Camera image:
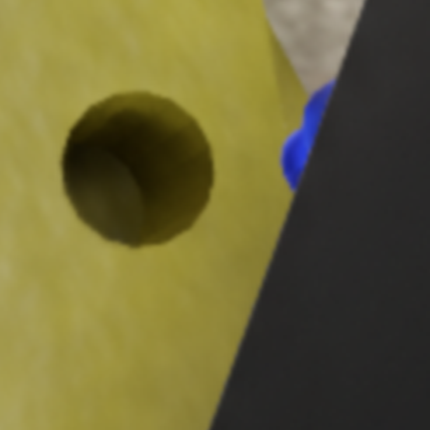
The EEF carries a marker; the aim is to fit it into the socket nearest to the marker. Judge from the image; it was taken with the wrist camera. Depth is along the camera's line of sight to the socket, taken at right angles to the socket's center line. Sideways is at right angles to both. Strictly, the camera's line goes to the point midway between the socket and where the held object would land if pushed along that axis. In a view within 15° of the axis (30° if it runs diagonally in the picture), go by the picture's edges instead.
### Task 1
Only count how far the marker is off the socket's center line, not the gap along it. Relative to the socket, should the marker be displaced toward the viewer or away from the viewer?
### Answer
Toward the viewer
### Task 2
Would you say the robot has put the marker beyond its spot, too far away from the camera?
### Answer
Yes
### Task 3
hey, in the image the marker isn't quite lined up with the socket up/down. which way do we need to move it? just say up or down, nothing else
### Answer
up
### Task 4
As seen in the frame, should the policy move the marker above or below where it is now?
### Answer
Above
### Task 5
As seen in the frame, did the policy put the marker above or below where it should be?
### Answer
Below
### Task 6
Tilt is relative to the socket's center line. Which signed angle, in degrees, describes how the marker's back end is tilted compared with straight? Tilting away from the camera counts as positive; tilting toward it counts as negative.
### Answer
+17.6°
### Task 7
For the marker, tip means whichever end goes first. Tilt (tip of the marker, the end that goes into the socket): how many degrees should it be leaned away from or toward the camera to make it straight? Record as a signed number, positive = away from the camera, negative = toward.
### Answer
17.6°
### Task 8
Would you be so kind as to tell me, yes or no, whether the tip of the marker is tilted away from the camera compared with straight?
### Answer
No
